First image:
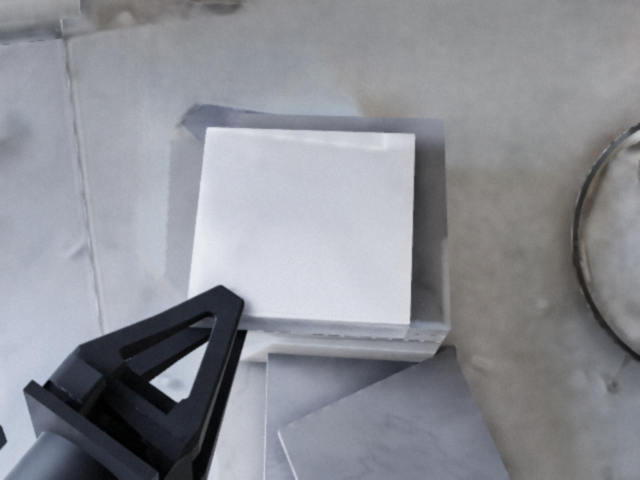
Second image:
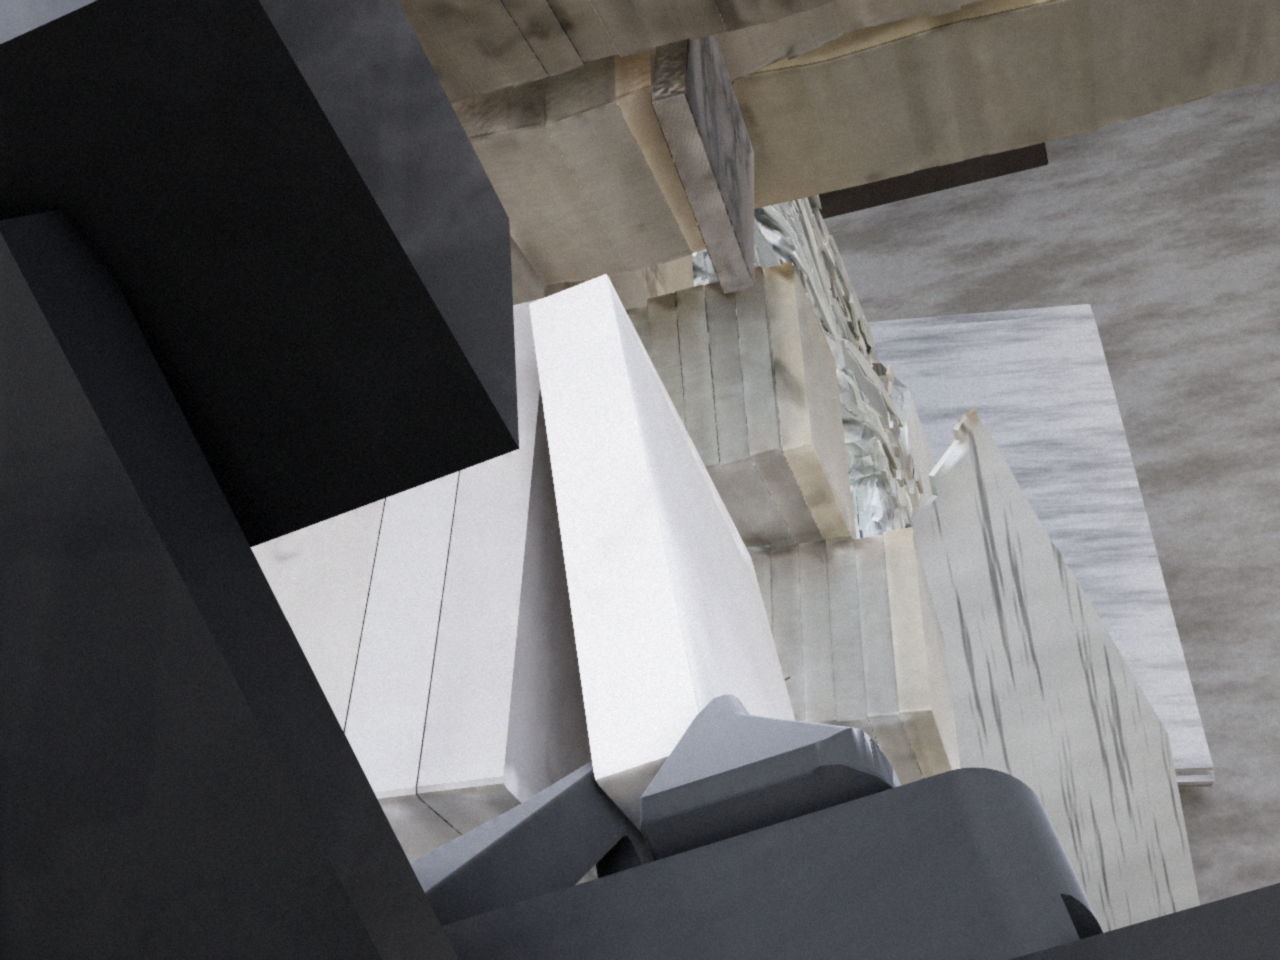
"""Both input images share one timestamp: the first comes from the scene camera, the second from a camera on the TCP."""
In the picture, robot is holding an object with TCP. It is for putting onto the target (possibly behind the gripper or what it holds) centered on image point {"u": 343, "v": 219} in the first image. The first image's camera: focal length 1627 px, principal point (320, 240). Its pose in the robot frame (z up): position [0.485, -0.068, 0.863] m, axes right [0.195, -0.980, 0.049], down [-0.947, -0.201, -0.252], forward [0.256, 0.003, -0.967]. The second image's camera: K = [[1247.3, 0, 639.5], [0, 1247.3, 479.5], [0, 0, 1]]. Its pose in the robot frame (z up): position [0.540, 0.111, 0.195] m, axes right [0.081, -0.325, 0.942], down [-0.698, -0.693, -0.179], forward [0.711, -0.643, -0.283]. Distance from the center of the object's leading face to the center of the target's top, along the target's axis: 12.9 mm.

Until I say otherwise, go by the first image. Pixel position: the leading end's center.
(302, 235)
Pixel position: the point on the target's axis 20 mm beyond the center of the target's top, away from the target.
(345, 208)
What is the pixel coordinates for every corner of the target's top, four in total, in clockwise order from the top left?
(238, 111), (450, 118), (450, 330), (231, 324)
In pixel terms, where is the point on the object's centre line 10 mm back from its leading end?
(303, 225)
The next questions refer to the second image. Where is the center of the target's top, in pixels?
(630, 649)
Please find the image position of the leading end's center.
(658, 648)
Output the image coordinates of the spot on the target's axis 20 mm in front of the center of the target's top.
(725, 635)
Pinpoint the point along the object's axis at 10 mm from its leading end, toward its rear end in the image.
(710, 630)
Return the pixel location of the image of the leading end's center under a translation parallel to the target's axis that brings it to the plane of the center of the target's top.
(592, 657)
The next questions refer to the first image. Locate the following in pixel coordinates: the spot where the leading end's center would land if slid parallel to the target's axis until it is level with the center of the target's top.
(301, 242)
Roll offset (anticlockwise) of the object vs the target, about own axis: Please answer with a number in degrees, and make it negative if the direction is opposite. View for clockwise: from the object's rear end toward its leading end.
-1.5
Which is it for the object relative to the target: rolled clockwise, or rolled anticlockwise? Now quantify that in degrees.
1.5 degrees clockwise
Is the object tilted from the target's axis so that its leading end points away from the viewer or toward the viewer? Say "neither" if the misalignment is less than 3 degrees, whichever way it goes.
toward
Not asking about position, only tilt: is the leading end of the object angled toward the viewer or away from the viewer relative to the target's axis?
toward
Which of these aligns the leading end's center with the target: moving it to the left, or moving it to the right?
right
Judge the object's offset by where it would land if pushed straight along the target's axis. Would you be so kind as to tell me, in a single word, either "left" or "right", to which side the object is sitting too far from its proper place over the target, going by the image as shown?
left
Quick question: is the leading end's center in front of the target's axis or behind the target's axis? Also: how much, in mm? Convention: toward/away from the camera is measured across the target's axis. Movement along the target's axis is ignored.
14.9 mm in front
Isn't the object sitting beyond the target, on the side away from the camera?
No
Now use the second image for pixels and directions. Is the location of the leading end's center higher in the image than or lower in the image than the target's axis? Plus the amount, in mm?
0.6 mm lower
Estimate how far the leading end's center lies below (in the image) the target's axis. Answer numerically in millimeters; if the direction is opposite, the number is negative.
0.6
